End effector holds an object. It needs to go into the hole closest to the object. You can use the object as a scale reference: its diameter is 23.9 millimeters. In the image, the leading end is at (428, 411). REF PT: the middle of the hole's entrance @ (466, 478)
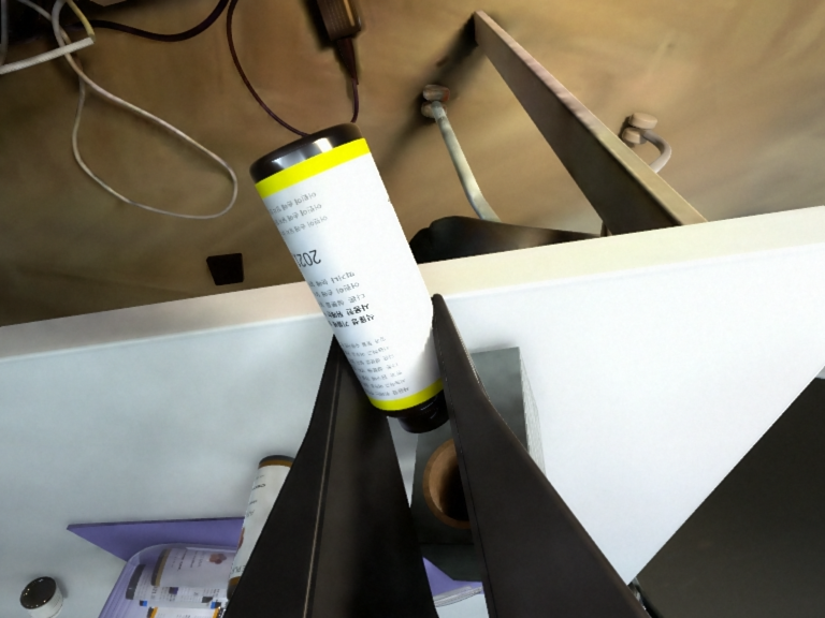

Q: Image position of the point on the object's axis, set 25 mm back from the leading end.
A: (390, 332)
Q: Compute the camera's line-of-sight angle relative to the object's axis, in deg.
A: 55
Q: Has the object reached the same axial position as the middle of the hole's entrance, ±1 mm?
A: No
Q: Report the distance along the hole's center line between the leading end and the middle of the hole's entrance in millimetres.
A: 34.7 mm
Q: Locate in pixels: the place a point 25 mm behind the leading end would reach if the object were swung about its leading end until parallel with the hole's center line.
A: (390, 354)
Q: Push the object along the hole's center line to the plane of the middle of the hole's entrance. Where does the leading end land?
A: (463, 465)
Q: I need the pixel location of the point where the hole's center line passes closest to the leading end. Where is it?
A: (429, 424)
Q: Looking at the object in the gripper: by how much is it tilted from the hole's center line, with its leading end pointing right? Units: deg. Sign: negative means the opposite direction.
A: 2
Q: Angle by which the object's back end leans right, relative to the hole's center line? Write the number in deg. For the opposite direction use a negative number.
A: -2
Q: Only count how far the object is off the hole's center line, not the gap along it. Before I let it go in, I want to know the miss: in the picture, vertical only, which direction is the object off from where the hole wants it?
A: Up
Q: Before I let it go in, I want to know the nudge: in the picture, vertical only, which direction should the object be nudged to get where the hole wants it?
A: Down
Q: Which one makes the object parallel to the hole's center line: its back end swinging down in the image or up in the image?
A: Down
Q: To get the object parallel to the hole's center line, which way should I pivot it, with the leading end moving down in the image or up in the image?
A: Up
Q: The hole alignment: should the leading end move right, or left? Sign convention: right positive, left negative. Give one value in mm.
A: 0.4
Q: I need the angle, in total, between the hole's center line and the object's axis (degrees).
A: 20
